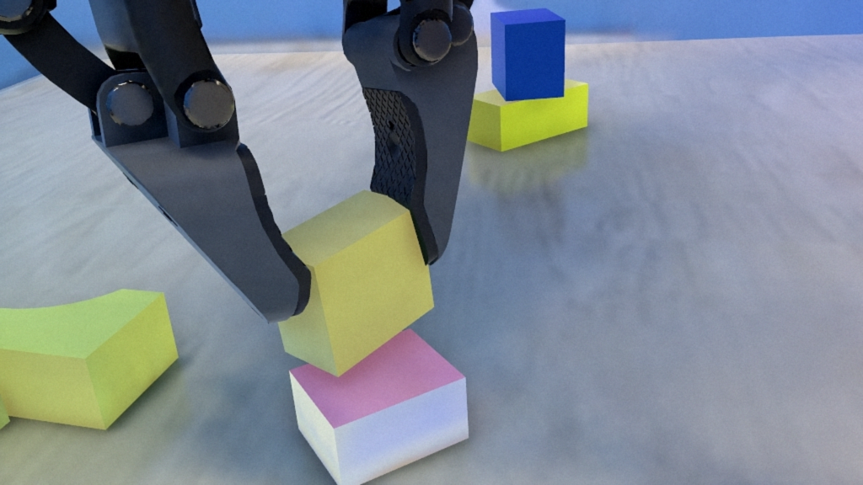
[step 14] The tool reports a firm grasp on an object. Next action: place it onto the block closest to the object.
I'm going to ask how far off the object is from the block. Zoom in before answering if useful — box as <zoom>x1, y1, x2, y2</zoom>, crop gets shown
<zoom>190, 135, 540, 485</zoom>
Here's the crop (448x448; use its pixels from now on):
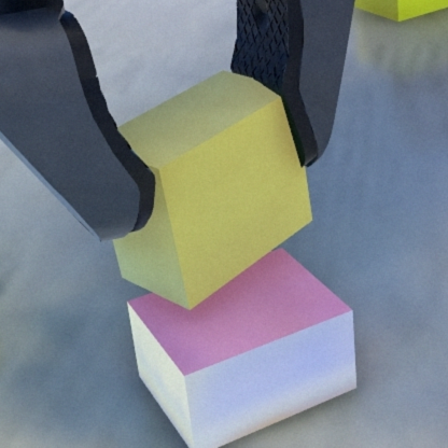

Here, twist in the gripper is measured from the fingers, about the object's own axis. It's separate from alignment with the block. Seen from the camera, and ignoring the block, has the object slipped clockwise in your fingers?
No

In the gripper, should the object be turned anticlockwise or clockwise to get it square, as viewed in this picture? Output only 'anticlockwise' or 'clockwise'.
clockwise

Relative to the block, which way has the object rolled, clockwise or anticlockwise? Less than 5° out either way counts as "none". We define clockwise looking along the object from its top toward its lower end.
Anticlockwise

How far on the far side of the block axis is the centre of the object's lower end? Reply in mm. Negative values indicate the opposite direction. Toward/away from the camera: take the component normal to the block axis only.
12.8

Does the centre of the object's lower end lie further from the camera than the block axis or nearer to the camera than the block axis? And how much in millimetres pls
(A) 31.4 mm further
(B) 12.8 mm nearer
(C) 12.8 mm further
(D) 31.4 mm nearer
C

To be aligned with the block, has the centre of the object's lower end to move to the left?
No

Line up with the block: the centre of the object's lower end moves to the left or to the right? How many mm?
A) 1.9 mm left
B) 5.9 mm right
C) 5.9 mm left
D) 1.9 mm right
D

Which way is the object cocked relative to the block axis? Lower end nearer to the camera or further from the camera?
Further

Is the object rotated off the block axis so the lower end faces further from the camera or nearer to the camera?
Further

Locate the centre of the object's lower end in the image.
(219, 248)

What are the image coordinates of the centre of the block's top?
(237, 305)

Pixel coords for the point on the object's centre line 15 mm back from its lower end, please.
(205, 173)

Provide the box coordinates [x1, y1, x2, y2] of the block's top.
[126, 247, 353, 376]

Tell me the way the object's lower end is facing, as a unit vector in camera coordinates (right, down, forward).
[0.12, 0.88, 0.46]

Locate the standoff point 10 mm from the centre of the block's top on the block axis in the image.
(232, 253)

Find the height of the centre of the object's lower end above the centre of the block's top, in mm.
3.6

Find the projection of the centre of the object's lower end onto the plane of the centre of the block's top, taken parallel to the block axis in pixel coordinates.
(221, 266)
